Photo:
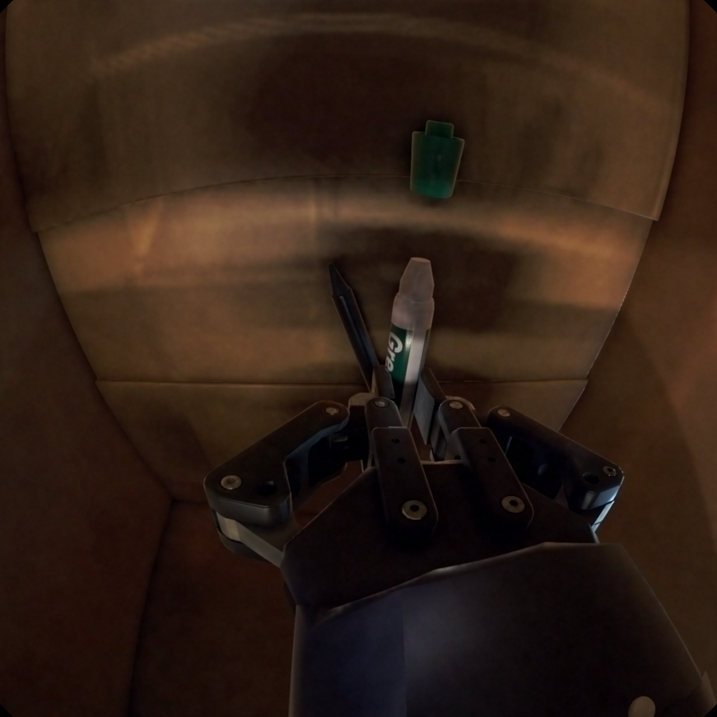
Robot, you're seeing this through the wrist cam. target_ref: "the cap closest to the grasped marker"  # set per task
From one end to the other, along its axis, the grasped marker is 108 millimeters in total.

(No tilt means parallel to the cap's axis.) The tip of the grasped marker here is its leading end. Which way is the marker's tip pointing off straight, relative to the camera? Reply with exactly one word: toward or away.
away
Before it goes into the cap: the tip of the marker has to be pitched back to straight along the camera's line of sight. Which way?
Toward the lens
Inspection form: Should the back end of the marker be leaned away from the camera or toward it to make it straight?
The back end should be leaned 13° away from the camera.
